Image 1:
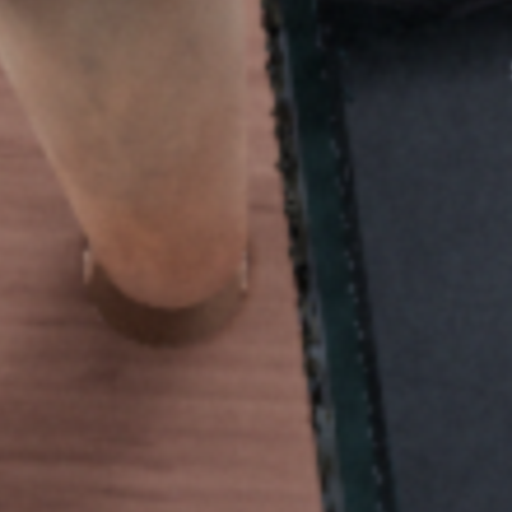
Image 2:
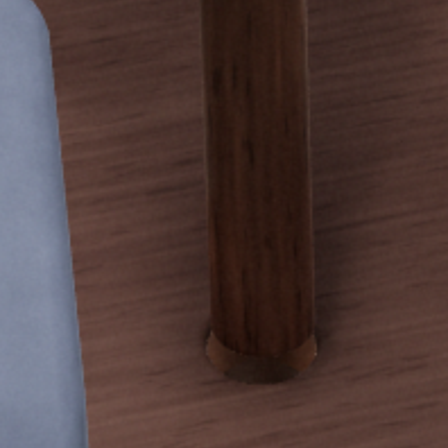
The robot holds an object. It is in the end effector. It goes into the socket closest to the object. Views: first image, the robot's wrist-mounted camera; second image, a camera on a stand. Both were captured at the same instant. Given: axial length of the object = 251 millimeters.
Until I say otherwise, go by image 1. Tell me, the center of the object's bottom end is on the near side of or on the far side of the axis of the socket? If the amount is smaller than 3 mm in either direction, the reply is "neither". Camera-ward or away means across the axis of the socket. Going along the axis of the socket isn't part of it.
neither

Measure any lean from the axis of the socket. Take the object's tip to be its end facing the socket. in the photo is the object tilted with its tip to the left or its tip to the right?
right

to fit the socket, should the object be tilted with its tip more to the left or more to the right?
left

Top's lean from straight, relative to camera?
10° toward the camera.
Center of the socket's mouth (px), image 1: [165, 263]
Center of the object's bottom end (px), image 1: [170, 228]
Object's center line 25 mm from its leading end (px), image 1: [162, 192]
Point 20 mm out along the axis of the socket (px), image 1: [167, 189]
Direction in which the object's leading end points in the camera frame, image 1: [-0.01, 0.33, 0.94]
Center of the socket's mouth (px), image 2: [261, 341]
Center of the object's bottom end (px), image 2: [263, 328]
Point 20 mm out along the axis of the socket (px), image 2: [261, 220]
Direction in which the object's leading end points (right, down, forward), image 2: [0.01, 0.77, 0.64]
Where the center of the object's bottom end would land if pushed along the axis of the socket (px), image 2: [263, 352]
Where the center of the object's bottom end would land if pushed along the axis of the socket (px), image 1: [170, 242]
